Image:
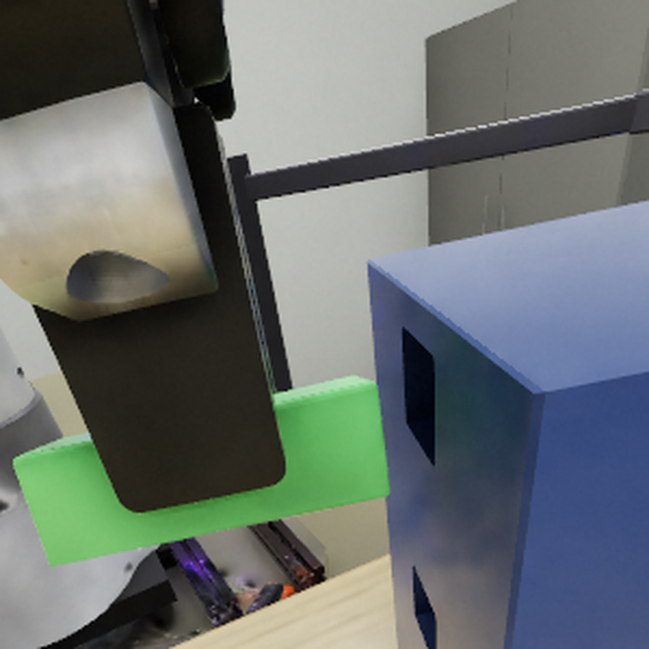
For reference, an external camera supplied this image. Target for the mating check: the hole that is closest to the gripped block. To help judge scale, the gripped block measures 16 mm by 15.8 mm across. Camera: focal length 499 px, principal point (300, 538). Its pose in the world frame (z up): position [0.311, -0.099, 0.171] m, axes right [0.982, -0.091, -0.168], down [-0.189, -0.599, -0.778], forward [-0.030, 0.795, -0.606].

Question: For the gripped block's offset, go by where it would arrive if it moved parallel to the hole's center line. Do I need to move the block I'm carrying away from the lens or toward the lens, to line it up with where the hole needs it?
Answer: I need to move it away from the lens.
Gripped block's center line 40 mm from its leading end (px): (108, 486)
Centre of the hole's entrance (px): (417, 395)

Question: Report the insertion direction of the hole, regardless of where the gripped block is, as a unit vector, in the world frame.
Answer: [1.00, 0.00, 0.00]
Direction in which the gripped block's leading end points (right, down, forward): [0.98, -0.19, -0.03]
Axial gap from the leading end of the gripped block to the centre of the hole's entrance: 8 mm
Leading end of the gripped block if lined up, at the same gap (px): (366, 405)

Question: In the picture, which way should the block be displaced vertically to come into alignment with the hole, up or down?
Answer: Up

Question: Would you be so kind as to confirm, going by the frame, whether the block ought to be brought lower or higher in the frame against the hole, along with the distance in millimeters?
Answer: Higher, 4 mm

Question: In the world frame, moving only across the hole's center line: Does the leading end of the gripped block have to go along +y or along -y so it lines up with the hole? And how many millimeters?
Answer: +y, 6 mm
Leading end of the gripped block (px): (375, 432)

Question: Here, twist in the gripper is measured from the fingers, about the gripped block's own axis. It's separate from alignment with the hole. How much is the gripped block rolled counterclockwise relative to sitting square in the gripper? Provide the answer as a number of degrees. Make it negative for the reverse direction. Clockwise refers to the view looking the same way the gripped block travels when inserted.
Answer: 14.2

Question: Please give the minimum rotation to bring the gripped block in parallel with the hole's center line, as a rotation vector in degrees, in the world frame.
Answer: [0, 0, 0]

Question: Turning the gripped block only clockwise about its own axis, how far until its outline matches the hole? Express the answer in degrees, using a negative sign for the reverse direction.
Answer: 15.7

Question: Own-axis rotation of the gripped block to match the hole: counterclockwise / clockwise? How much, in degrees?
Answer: Clockwise, 15.7°
